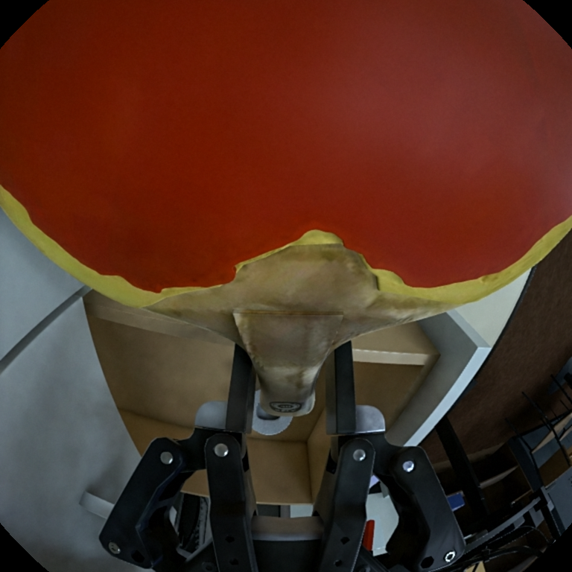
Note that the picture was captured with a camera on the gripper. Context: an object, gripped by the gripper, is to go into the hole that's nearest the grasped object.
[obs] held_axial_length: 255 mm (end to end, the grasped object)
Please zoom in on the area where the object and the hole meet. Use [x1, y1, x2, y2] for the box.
[240, 300, 390, 450]
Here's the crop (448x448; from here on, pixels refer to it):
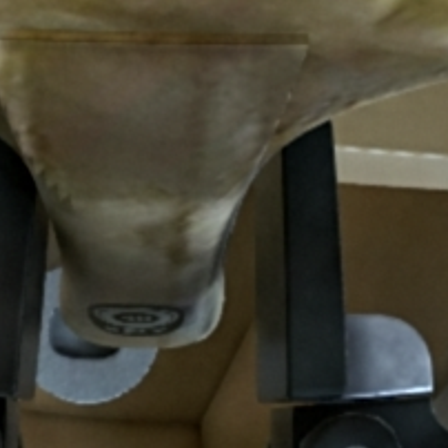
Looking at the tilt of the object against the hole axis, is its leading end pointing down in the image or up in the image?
Down
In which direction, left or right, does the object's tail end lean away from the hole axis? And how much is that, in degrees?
Left, 5°
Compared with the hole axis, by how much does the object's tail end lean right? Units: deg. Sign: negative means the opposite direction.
-5
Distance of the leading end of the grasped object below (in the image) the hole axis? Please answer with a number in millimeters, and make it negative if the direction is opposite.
-2.4
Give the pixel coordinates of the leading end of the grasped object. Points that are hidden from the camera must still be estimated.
x=141, y=291
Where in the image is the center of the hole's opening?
x=86, y=332
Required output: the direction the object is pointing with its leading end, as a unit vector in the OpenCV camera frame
[-0.02, 0.62, 0.78]
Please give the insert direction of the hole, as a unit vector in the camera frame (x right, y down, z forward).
[-0.10, 0.50, 0.86]
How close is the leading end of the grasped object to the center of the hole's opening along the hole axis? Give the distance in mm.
Unclear from nearly end-on: about 175 to 212 mm. A look from the side would help.
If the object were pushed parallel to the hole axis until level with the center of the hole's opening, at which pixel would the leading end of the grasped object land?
x=94, y=327
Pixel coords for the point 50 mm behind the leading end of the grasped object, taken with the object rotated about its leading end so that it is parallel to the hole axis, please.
x=179, y=260
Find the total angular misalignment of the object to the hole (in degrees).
10°
